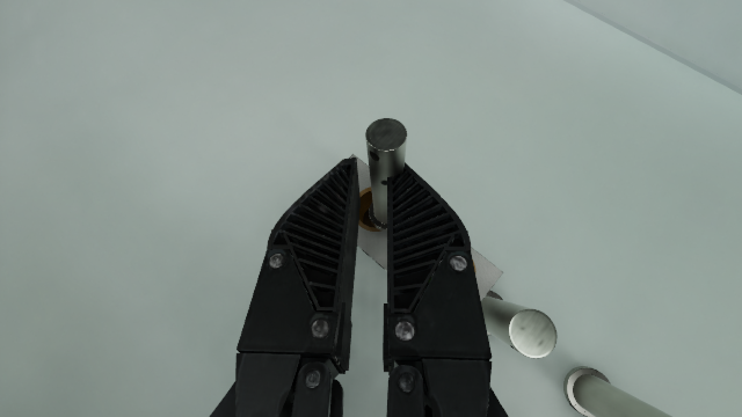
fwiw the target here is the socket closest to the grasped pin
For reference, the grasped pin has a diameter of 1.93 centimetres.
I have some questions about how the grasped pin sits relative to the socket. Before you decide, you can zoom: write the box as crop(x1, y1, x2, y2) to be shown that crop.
crop(330, 120, 470, 260)
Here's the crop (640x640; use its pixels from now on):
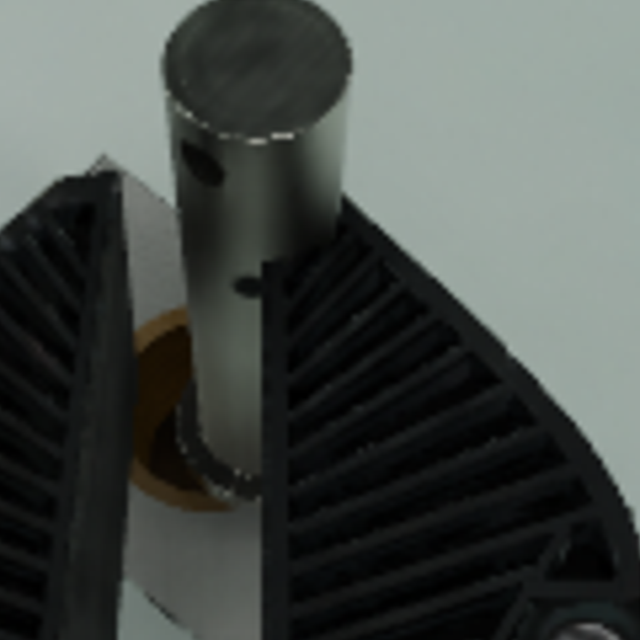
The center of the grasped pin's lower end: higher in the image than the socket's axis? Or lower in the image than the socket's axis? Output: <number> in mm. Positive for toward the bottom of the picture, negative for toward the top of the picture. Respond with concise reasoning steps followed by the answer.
Leading end at (261, 430), socket at (206, 406)
Gap along the axis ≈ 3.6 mm
Pushed straight in, it lands at (261, 436)
Its miss has a component of 30.7 px toward the bottom of the picture
Scale that way ≈ 8.45 px/mm
Offset = 30.7 / 8.45 = 3.6 mm
Answer: 3.6
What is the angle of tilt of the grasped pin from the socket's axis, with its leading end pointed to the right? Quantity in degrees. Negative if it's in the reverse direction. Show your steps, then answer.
Leading end at (261, 430)
50 mm back along its center line: (258, 174)
If it were straight, that would be at (254, 309)
The difference has a component of 4.6 px to the right
At about 12.87 px/mm, that's 4.6 / 12.87 = 0.4 mm
Its upper end leans asin(0.4 / 50) = 0° that way
Answer: 0
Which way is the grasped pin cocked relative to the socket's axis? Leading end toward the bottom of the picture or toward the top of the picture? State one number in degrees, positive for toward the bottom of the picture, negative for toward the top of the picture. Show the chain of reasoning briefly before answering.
Leading end at (261, 430)
50 mm back along its center line: (258, 174)
If it were straight, that would be at (254, 309)
The difference has a component of 139.6 px toward the top of the picture
At about 12.26 px/mm, that's 139.6 / 12.26 = 11.4 mm
Its upper end leans asin(11.4 / 50) = 13° that way, so its leading end points toward the bottom of the picture
Answer: 13
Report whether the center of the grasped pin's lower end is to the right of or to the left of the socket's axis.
Right
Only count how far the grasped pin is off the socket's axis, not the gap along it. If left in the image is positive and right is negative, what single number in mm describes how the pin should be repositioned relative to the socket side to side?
+6.3 mm
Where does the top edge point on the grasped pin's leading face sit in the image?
(260, 354)
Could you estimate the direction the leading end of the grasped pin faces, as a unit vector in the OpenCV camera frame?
[0.06, 0.42, 0.90]
